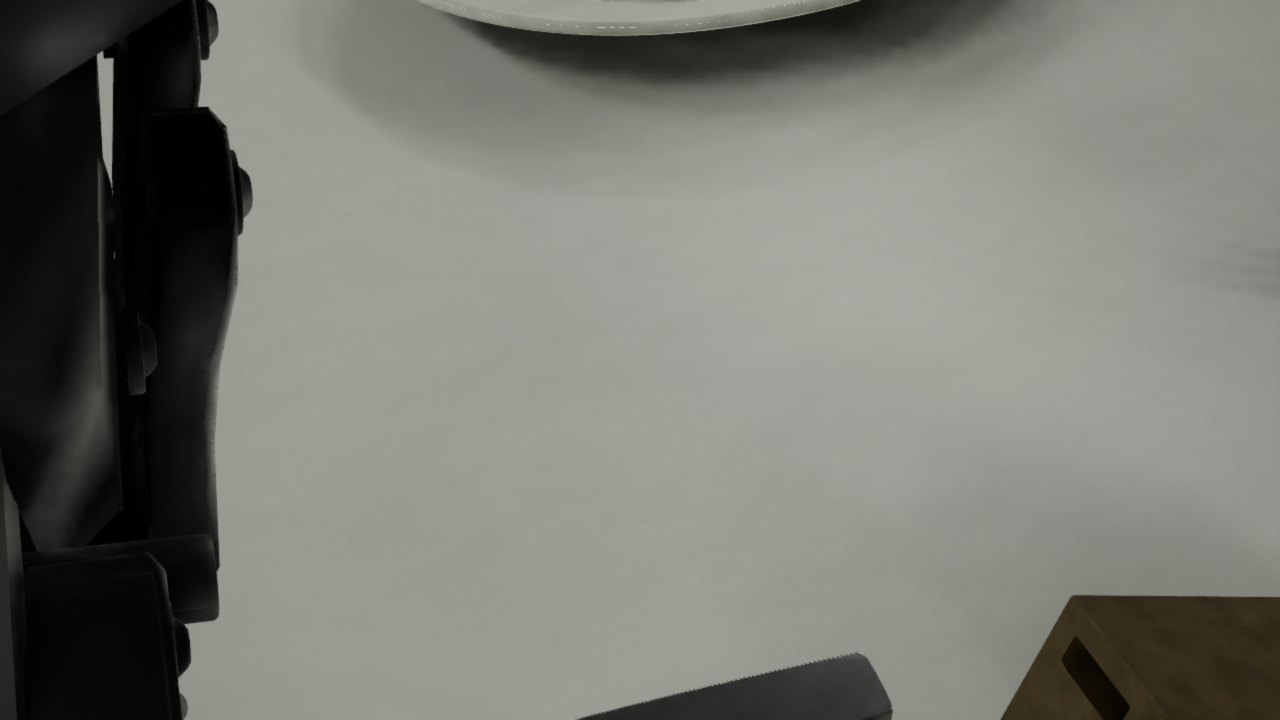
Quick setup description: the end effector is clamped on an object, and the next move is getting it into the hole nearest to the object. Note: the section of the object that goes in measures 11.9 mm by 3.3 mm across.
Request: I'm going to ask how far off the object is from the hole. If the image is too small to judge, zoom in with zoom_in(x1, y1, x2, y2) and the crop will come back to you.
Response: zoom_in(690, 200, 1210, 720)
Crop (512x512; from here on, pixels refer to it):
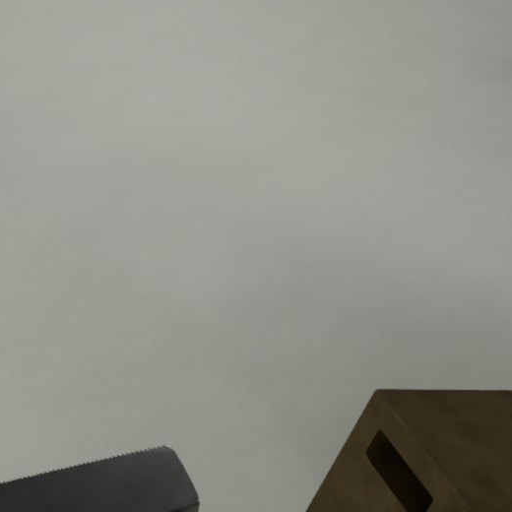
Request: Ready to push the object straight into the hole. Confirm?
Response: No. Tilt the object's back end 13 degrees up in the image and 16 degrees toward the camera, pivoting on its leading end. Turn it 4 degrees counterclockwise, as seen from its back end. Then guide it straight in.
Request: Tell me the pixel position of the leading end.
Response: (185, 479)
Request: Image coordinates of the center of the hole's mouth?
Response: (398, 475)
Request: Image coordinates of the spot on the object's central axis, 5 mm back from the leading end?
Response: (149, 489)
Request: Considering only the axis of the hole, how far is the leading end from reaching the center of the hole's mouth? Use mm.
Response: 35 mm
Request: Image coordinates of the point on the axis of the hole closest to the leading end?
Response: (185, 480)
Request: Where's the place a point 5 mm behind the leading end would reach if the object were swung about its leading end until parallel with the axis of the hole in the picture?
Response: (152, 480)
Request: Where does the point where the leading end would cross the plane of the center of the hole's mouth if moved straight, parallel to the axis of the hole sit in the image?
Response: (397, 475)
